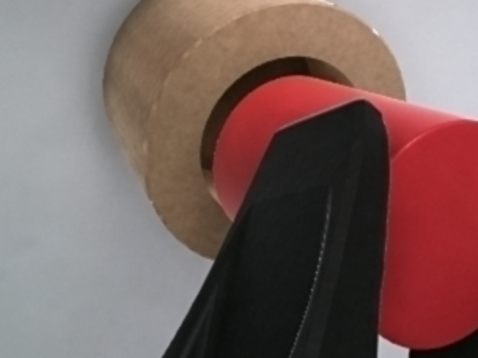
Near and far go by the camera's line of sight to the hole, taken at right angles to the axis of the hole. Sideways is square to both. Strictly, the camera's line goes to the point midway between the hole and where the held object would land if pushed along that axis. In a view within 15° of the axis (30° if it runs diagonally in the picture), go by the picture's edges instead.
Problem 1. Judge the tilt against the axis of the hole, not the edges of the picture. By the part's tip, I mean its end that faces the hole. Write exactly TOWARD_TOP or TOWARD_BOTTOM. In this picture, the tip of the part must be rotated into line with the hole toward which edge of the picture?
TOWARD_TOP
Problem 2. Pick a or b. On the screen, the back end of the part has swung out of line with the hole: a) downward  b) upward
b
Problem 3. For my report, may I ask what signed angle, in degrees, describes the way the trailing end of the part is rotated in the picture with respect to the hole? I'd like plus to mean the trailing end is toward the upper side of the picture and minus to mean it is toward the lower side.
+9.5°
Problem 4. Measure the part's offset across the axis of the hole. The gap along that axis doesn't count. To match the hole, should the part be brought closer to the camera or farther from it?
Farther
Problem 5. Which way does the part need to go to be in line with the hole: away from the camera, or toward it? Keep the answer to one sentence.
It needs to go away from the camera.
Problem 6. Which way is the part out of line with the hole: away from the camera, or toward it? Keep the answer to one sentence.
It is out of line toward the camera.
